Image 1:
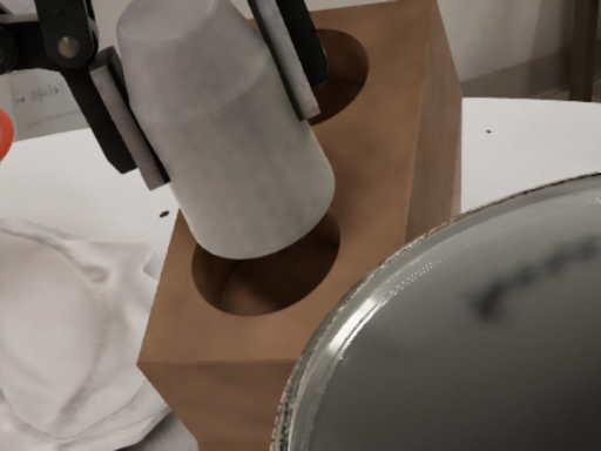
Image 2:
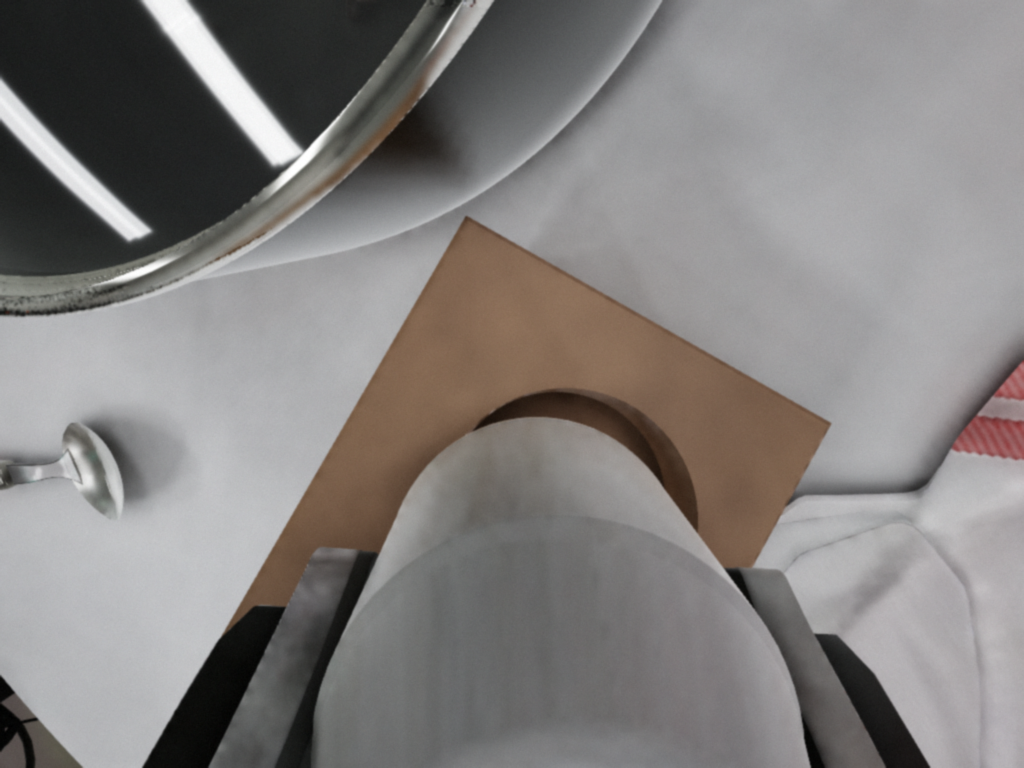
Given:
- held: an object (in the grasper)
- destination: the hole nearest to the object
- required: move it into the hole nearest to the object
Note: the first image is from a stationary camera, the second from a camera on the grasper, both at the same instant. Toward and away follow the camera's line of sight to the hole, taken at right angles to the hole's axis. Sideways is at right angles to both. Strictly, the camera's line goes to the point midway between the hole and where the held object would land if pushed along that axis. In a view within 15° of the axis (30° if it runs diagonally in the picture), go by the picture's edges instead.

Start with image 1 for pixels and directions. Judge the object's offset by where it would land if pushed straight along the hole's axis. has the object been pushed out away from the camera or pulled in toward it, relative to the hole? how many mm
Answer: pushed out away from the camera, 3.4 mm

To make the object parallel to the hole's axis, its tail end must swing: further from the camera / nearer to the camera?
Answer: nearer

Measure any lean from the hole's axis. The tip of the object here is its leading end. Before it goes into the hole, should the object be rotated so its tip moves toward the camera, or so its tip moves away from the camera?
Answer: It should be rotated so its tip moves away from the camera.
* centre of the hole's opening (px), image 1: x=264, y=249
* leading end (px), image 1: x=262, y=200
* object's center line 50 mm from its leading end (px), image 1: x=196, y=71
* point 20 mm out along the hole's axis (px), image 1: x=242, y=209
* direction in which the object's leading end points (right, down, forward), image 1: [0.32, 0.66, 0.68]
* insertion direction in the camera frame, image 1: [0.29, 0.60, 0.75]
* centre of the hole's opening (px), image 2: x=566, y=520
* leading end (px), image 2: x=536, y=560
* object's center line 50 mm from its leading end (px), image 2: x=557, y=759
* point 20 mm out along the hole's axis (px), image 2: x=578, y=542
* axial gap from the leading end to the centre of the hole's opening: 15.6 mm
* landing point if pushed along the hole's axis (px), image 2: x=532, y=541
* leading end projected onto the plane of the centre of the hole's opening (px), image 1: x=278, y=232
